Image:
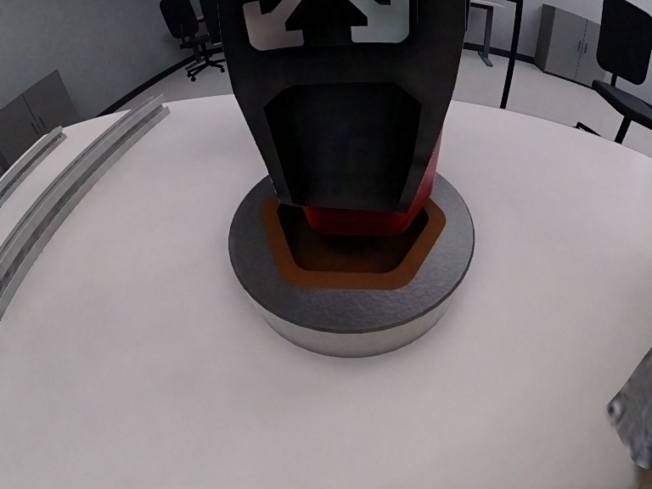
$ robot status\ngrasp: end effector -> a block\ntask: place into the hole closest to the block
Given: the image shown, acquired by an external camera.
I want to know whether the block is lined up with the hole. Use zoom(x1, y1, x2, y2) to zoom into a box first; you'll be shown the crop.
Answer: zoom(150, 40, 450, 340)
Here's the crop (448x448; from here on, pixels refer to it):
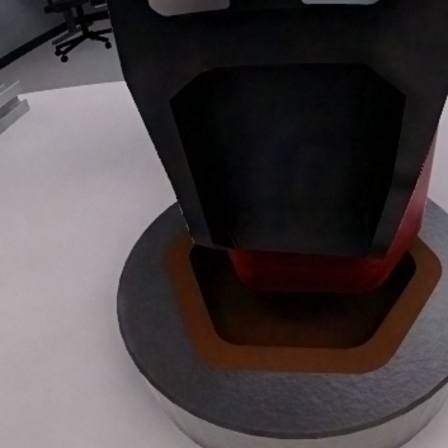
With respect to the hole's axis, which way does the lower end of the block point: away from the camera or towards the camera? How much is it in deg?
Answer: 0 degrees
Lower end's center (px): [314, 223]
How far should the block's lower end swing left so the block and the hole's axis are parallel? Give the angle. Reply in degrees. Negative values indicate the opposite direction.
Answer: 0
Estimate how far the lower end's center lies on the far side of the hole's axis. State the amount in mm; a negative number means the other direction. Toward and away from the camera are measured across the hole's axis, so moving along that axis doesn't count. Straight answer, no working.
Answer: 9.1
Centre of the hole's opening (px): [299, 258]
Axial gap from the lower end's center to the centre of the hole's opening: 1.2 mm
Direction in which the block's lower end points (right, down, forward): [0.09, 0.63, 0.77]
